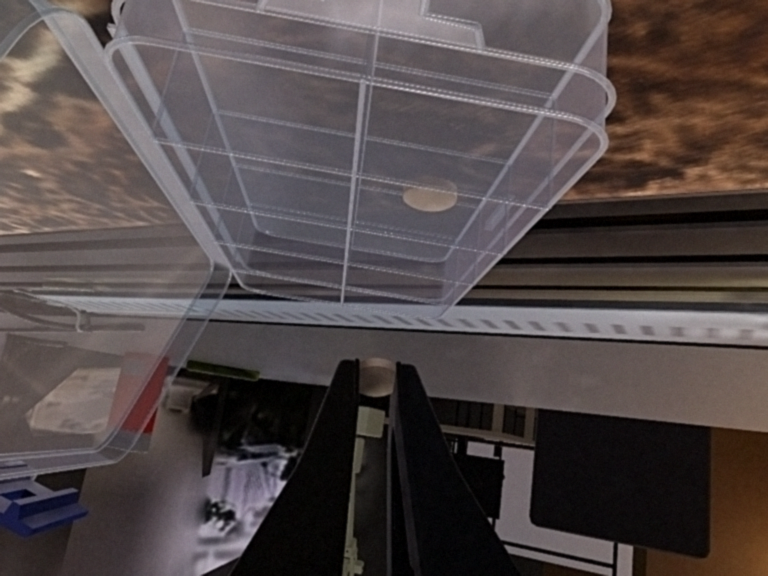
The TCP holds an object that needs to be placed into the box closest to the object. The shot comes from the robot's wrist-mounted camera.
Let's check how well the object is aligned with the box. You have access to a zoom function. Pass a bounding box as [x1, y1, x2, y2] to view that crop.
[270, 140, 520, 390]
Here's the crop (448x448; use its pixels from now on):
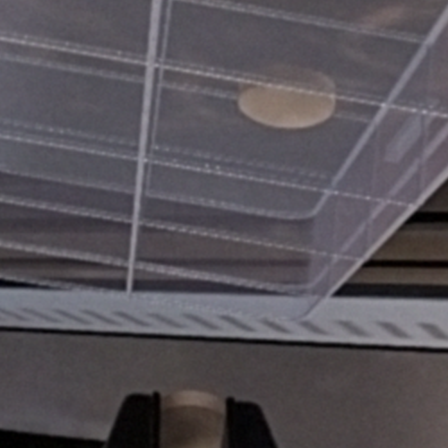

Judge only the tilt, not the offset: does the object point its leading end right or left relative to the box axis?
left

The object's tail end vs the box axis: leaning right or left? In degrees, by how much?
right, 7 degrees

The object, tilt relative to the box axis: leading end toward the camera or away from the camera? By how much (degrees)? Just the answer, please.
away, 33 degrees

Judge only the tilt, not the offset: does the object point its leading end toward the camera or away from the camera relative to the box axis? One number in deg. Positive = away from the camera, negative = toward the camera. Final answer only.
33

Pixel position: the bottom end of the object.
x=189, y=411

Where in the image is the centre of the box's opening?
x=240, y=262

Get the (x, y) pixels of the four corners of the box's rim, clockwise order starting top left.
x=138, y=222, x=362, y=258, x=326, y=295, x=134, y=264

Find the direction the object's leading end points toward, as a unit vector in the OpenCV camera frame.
[0.00, -0.69, 0.72]

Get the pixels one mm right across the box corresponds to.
7.0

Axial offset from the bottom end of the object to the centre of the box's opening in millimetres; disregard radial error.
22.1 mm

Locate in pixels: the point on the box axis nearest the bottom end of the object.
x=218, y=415

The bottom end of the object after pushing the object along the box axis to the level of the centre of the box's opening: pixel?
x=212, y=258

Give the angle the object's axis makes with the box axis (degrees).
33 degrees
